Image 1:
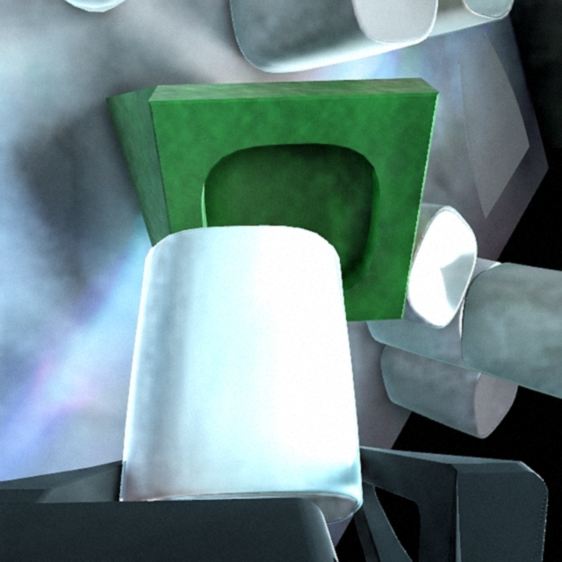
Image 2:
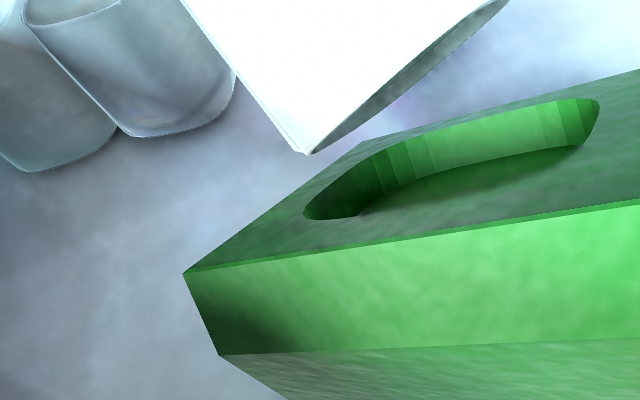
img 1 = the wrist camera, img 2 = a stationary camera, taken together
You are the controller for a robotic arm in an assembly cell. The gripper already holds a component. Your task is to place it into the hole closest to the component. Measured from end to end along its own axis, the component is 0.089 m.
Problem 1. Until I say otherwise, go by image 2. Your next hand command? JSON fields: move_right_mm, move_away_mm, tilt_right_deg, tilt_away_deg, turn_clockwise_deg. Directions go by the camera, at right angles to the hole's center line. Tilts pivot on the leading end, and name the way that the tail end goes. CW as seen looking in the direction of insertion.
{"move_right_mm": 2.3, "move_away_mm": -23.4, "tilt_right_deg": 20, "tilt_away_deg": -10, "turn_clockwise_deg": 0}
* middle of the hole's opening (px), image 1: (291, 229)
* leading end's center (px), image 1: (245, 280)
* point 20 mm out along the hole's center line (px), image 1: (295, 253)
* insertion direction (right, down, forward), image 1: [-0.06, -0.57, 0.82]
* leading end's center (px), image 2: (413, 74)
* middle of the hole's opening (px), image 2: (448, 155)
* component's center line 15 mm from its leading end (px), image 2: (383, 36)
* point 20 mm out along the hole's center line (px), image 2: (426, 86)
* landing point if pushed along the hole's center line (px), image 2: (435, 141)
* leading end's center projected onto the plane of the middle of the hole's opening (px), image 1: (245, 253)
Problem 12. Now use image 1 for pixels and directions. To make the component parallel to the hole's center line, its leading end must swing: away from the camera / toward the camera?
away
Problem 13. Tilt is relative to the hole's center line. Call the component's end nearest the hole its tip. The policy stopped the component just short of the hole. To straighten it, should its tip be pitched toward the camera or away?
Its tip should be pitched away from the camera.
